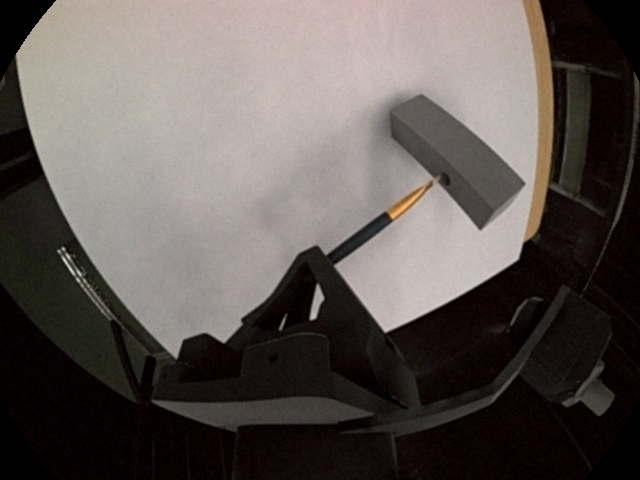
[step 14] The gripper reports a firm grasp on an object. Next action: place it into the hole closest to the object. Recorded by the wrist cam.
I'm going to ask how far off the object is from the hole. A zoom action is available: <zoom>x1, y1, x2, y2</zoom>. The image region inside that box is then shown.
<zoom>380, 130, 480, 230</zoom>
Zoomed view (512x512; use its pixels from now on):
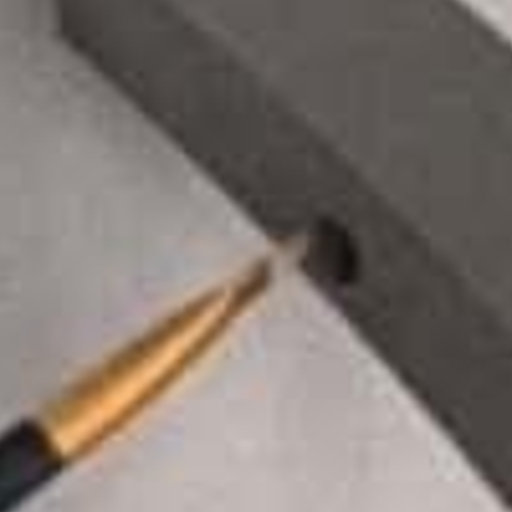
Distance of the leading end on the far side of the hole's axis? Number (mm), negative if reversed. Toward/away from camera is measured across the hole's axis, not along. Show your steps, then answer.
Leading end at (310, 237), hole at (335, 252)
Gap along the axis ≈ 1.7 mm
Pushed straight in, it lands at (320, 230)
Its miss has a component of 0.8 px further from the camera
Scale that way ≈ 3.84 px/mm
Offset = 0.8 / 3.84 = 0.2 mm
So: 0.2
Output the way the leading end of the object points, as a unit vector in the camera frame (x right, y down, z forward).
[0.80, -0.59, -0.06]
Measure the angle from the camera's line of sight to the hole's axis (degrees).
61°
